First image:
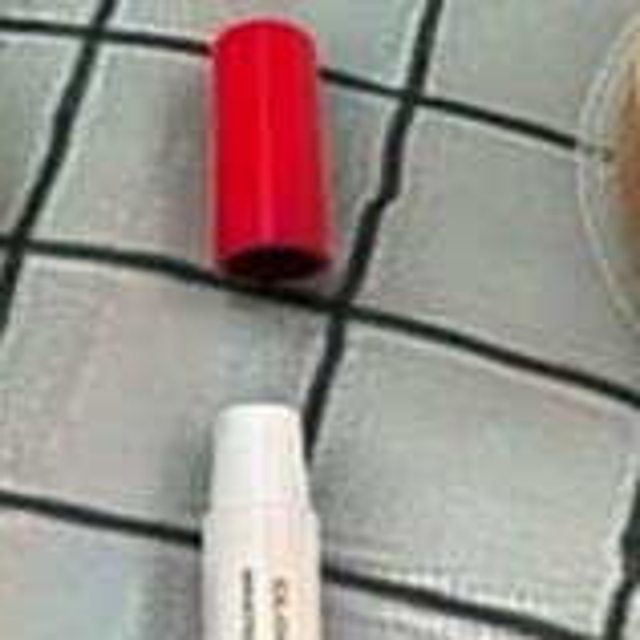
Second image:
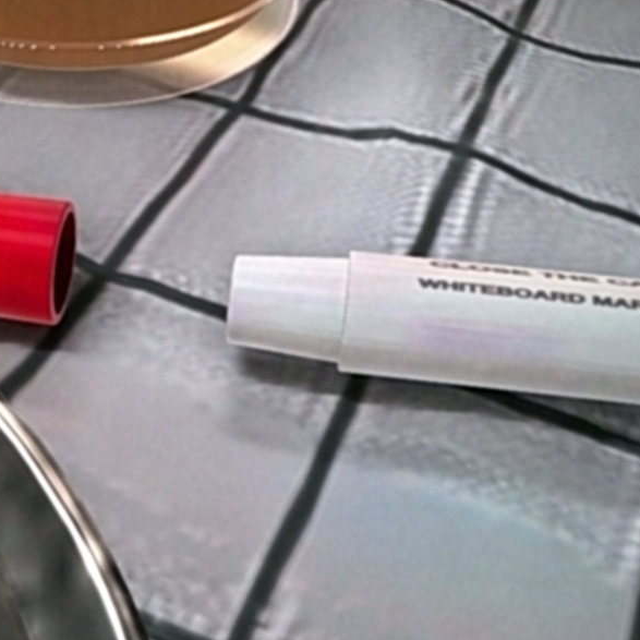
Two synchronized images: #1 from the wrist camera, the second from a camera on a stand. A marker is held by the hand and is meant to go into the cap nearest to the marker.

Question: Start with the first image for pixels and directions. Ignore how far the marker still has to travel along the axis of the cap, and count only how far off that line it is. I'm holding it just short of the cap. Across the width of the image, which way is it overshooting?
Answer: To the left.
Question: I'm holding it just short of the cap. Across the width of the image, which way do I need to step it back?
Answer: To the right.
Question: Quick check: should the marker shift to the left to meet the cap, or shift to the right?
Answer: It should shift to the right.
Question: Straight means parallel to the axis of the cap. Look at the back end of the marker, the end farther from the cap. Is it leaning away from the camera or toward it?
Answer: Toward it
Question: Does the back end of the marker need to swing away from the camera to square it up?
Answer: Yes
